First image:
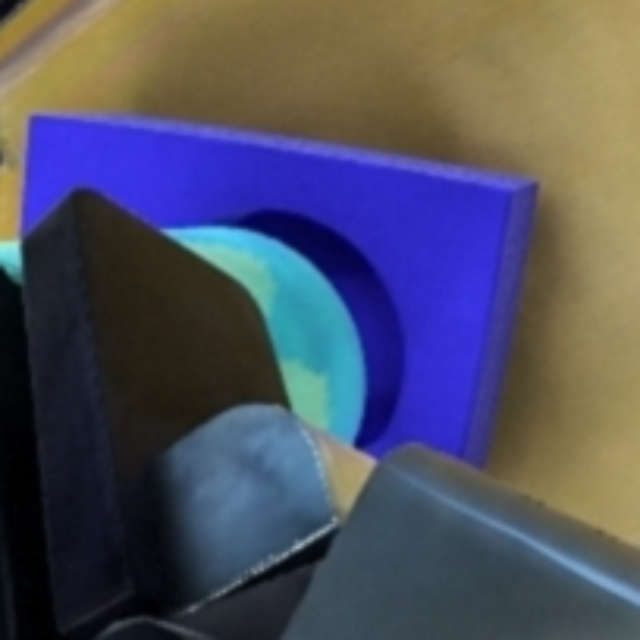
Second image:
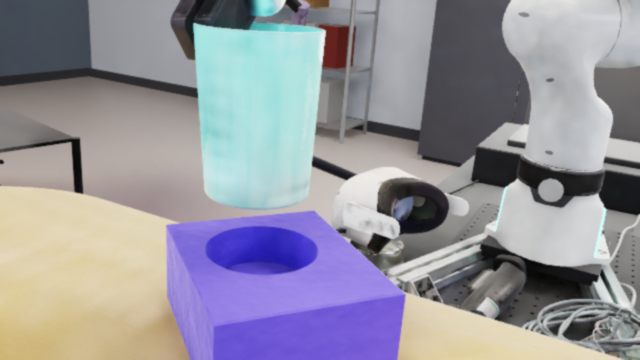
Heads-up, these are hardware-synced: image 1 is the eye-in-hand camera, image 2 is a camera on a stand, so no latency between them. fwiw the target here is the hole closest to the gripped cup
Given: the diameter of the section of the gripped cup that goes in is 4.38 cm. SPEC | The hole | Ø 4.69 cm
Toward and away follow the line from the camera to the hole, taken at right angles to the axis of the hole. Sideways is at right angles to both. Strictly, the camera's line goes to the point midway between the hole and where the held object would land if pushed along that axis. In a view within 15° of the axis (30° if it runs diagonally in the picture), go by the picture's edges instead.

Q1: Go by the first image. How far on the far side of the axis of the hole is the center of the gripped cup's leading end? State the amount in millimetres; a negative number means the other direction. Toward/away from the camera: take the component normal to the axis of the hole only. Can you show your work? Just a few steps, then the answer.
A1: The first image: leading end at (226, 374), hole at (266, 352)
The second image: leading end at (257, 191), hole at (262, 248)
Let g be the gap along the axis, d the offset away from the first image's camera, and s the offset downward in the first image
s ≈ 0.1 mm
In the first image it looks 6.4 mm out along the axis: 0.41 g + 0.91 d = 6.4
In the second image it looks 22.7 mm out along the axis: 0.9 g - 0.22 d + 0.36 s = 22.7
Solving: g = 24.2 mm, d = -3.9 mm
So: -3.9
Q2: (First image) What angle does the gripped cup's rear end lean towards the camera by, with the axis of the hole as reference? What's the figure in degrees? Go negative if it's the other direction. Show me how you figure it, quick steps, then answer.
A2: If it were straight, the gripped cup would be seen about 27° from end-on
It's seen about 26° from end-on
Its rear end leans 27 - 26 = 1° closer to the camera, so its leading end points farther from the camera
So: +1
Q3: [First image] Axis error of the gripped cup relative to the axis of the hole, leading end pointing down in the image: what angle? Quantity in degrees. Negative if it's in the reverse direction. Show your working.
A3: Leading end at (226, 374)
10 mm back along its center line: (197, 389)
If it were straight, that would be at (197, 389)
The difference has a component of 0.3 px up in the image
At about 7.48 px/mm, that's 0.3 / 7.48 = 0.0 mm
Its rear end leans asin(0.0 / 10) = 0° that way
So: 0
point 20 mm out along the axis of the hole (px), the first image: (217, 377)
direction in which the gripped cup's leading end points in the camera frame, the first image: [0.49, -0.23, 0.84]
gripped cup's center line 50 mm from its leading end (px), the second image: (261, 67)
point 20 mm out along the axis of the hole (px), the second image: (264, 203)
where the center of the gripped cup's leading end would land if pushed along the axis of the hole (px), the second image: (254, 245)
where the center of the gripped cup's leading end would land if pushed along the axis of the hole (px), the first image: (285, 343)
